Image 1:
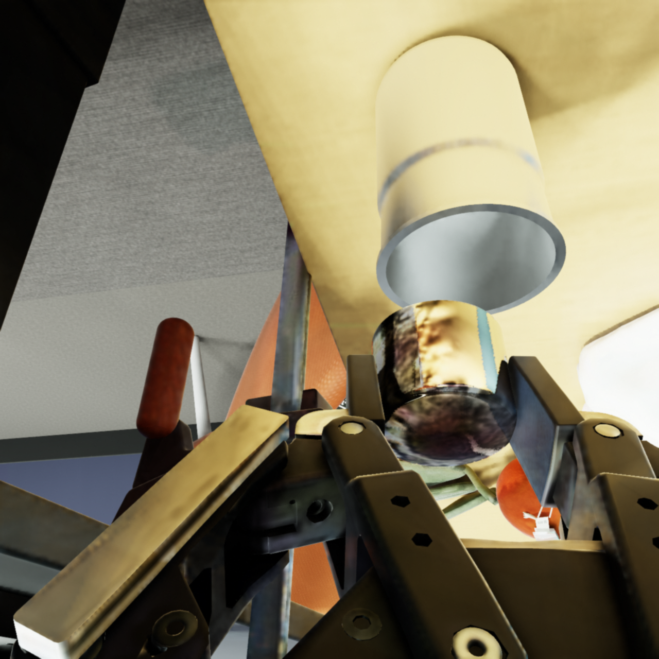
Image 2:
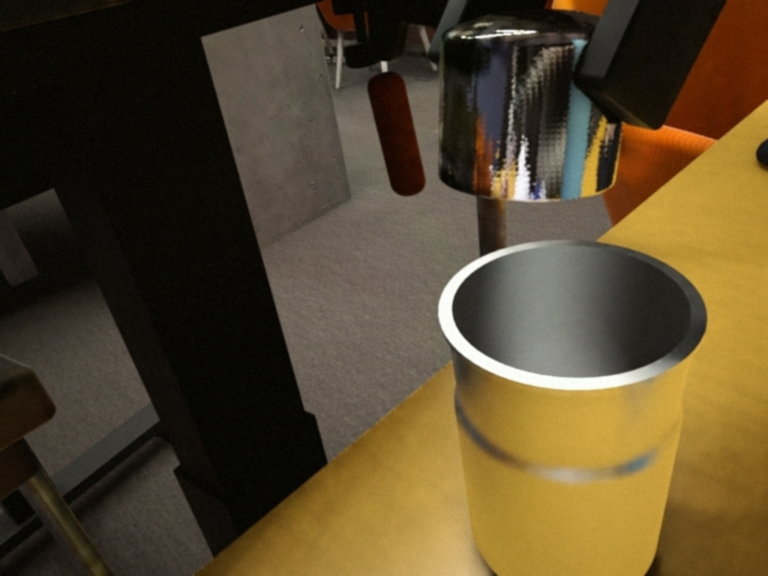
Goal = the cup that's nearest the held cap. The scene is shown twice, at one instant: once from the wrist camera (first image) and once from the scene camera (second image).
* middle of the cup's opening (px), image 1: (468, 266)
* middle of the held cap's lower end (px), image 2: (524, 177)
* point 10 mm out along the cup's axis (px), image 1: (472, 292)
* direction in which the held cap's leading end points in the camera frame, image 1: [0.05, -0.74, 0.67]
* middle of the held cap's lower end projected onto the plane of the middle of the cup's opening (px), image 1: (429, 266)
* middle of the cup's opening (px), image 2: (564, 305)
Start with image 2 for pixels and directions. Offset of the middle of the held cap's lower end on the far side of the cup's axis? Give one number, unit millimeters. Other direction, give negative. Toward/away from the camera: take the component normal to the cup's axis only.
8.4
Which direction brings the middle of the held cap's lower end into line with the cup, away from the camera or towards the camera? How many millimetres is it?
towards, 8.4 mm
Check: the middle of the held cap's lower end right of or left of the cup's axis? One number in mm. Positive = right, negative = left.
-8.9
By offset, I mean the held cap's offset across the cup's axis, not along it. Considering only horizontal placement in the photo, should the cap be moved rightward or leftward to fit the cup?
It should be moved rightward.
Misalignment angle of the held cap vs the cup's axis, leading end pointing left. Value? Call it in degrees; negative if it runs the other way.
5
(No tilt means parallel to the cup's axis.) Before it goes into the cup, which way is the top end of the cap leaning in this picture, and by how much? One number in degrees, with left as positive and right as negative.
-5°
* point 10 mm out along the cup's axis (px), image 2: (565, 268)
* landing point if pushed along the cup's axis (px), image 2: (525, 284)
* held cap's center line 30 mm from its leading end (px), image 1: (443, 431)
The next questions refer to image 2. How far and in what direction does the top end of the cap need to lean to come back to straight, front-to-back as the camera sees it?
9° toward the camera
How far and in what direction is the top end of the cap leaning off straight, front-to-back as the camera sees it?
9° away from the camera
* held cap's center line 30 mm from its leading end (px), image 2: (536, 28)
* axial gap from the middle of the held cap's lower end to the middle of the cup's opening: 28.1 mm
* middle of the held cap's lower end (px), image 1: (436, 343)
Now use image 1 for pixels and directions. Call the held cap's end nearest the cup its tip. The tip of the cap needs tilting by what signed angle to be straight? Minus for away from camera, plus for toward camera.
+10°
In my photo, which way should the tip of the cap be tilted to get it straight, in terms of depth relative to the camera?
Toward the camera
